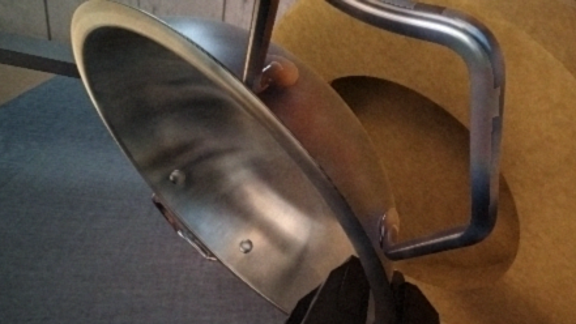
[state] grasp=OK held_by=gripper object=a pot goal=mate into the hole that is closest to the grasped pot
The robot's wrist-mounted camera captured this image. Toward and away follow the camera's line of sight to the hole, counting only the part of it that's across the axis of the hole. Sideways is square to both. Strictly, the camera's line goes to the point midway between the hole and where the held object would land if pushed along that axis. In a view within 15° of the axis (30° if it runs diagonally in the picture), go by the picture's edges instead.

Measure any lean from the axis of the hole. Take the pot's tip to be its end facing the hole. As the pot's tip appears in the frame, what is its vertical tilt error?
Tip tilted up

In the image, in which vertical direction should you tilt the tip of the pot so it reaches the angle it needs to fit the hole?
Down

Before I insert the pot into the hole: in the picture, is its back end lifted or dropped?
Dropped

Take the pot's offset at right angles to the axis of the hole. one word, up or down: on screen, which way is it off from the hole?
up

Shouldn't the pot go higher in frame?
No

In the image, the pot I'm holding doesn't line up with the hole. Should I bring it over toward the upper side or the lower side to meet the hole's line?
lower

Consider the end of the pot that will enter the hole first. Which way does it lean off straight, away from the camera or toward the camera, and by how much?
Away from the camera, 2°

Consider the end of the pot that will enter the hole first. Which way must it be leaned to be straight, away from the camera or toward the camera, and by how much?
Toward the camera, 2°
